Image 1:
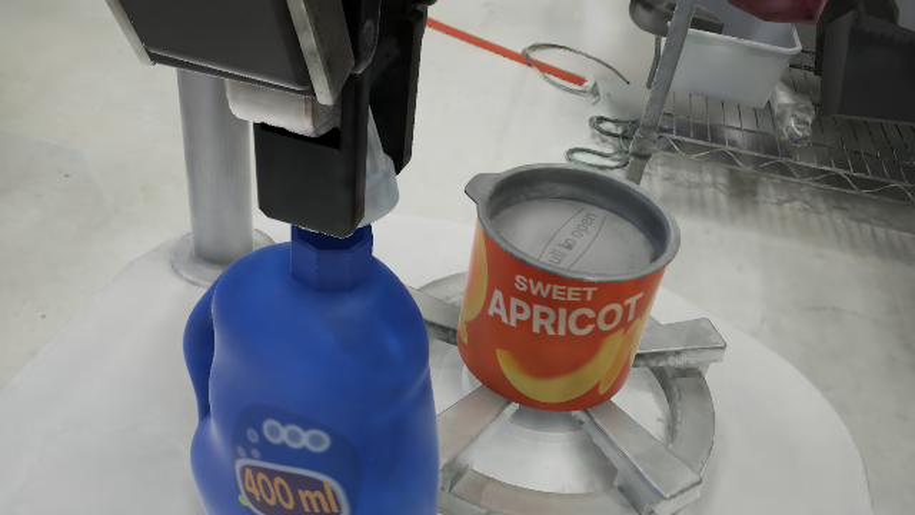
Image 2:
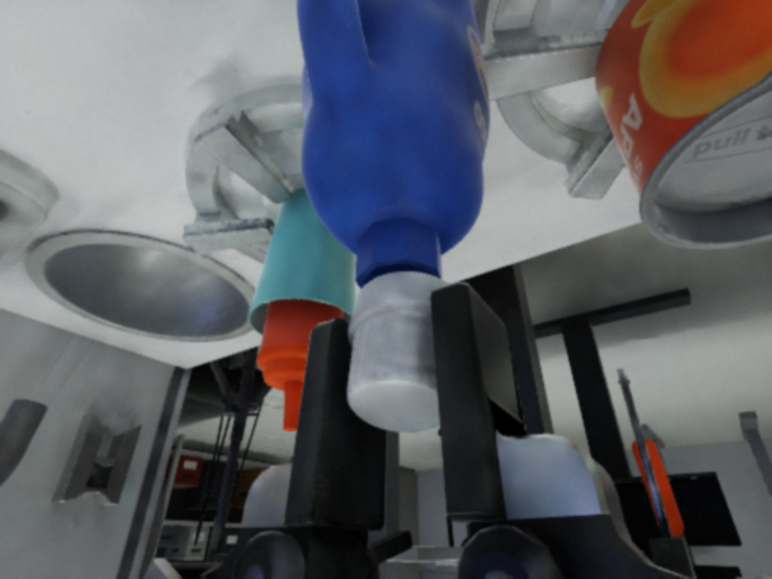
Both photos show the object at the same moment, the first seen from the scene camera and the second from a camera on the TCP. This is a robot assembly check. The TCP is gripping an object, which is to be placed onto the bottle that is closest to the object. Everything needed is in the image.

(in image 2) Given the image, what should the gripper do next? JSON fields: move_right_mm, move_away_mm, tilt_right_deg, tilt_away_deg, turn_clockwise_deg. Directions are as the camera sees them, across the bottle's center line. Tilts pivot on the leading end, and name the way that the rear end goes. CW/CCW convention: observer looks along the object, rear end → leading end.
{"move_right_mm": -2.3, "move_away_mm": -1.7, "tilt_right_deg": 7, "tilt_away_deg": 16, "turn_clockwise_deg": 0}
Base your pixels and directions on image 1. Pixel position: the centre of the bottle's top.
(332, 228)
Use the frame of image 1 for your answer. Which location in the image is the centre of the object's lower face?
(346, 206)
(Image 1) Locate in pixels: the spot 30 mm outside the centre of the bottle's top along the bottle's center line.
(337, 110)
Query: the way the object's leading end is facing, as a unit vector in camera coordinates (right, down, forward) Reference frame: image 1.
[0.15, 0.85, 0.50]
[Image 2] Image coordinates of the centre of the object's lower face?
(410, 312)
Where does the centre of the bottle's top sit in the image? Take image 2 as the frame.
(400, 284)
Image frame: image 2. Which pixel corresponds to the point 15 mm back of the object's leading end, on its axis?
(403, 368)
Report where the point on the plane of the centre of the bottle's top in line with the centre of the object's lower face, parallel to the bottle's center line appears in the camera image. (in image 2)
(410, 288)
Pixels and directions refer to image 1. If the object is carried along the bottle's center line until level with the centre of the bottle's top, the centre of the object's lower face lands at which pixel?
(344, 229)
